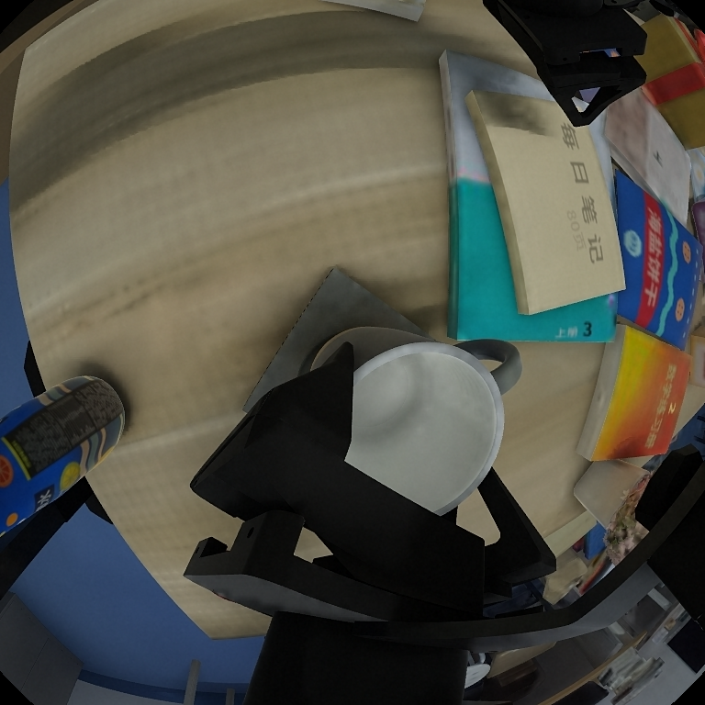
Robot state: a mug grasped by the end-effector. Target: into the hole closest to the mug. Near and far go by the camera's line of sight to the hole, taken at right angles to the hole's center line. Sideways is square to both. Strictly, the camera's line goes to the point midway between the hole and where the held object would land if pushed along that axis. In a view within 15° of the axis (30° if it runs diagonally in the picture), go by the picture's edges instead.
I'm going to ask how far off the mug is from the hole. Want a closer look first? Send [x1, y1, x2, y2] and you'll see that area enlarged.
[220, 250, 440, 470]
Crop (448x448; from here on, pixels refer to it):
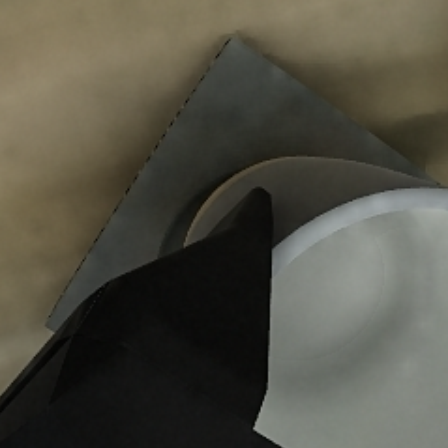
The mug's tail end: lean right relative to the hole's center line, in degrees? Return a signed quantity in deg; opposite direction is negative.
1.4
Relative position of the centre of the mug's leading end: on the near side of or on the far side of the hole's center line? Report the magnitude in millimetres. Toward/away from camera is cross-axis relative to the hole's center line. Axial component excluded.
1.5 mm to the near side
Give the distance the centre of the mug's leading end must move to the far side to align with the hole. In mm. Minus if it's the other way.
1.5
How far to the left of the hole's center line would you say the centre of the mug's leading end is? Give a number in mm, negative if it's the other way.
-8.0
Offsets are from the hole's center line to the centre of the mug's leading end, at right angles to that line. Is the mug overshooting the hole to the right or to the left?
right
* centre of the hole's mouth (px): [270, 279]
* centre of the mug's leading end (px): [292, 268]
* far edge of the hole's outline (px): [325, 368]
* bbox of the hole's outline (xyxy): [155, 163, 381, 384]
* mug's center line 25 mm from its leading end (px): [308, 289]
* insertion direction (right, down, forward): [-0.14, -0.17, 0.98]
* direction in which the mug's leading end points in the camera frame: [-0.16, -0.16, 0.97]
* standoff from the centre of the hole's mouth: 6.3 mm
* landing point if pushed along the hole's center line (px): [289, 263]
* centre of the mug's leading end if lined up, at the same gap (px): [273, 284]
